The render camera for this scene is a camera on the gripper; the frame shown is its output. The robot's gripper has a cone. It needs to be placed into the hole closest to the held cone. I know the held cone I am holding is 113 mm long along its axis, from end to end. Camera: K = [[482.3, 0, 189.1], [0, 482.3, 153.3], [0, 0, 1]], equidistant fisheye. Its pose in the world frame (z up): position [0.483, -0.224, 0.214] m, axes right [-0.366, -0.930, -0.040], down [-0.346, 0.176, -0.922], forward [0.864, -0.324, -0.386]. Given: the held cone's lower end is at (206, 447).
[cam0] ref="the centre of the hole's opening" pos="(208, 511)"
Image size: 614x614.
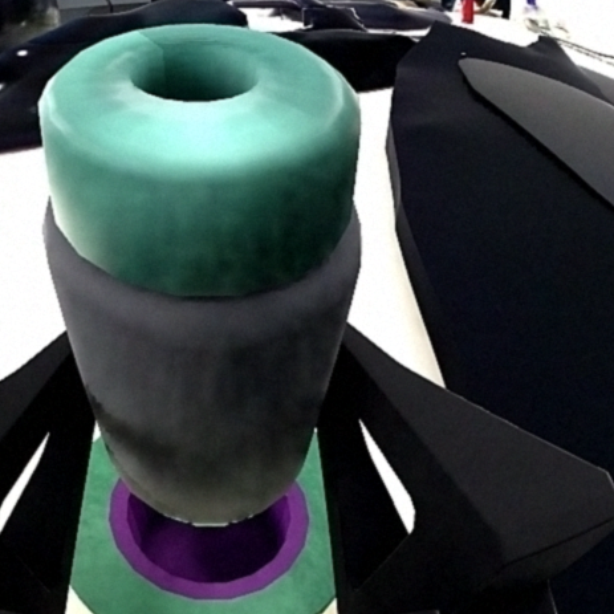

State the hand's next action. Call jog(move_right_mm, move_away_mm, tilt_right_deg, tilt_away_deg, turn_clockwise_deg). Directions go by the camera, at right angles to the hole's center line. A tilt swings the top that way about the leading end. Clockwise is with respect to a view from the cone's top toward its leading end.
jog(-0.1, -5.3, 0, 11, 0)
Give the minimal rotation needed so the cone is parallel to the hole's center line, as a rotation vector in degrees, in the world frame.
[4, 10, 0]
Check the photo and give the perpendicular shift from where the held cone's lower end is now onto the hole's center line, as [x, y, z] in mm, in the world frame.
[-4.9, 2.0, 0.0]
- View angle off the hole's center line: 25°
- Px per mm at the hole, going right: 3.1
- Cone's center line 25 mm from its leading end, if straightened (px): (204, 395)
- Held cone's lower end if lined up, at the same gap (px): (206, 462)
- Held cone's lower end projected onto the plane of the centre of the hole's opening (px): (207, 498)
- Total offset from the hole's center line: 5 mm
